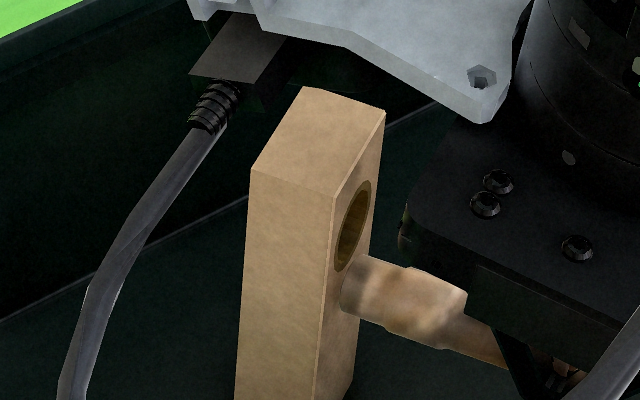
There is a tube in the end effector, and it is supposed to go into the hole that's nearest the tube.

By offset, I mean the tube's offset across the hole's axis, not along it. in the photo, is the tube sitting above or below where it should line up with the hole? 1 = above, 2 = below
2
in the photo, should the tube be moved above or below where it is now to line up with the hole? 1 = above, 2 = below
1
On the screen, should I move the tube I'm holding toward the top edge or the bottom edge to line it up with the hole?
top
